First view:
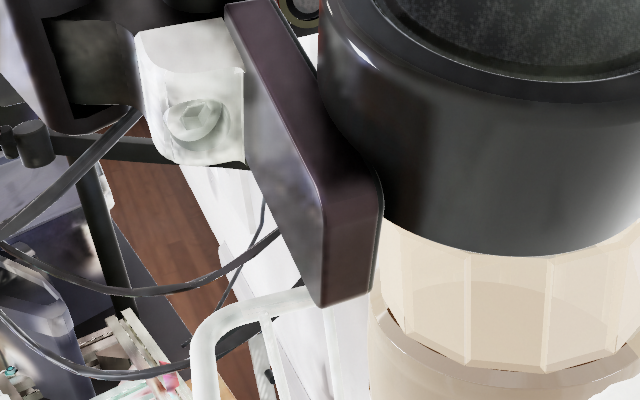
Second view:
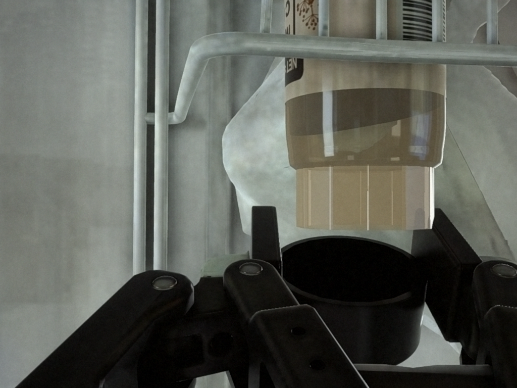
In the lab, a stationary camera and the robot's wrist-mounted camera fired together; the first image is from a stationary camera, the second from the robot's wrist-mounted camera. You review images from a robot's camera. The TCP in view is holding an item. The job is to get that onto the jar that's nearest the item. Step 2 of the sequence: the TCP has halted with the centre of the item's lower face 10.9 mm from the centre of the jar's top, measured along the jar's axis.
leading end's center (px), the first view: (486, 121)
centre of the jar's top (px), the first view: (511, 185)
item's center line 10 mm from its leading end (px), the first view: (503, 58)
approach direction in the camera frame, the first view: [0.11, 0.86, 0.50]
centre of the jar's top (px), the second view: (363, 227)
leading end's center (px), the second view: (347, 266)
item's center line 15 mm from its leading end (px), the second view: (344, 312)
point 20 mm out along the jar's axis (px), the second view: (363, 298)
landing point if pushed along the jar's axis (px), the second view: (347, 227)
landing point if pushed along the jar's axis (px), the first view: (485, 195)
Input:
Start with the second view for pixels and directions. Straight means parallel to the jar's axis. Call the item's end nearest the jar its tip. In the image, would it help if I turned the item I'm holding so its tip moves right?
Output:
No
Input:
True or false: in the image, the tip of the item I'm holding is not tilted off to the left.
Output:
True
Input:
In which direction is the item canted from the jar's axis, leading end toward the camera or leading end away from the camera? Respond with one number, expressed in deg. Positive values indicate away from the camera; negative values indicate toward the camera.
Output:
-20
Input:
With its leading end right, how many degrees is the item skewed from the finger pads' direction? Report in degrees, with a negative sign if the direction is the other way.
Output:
-1
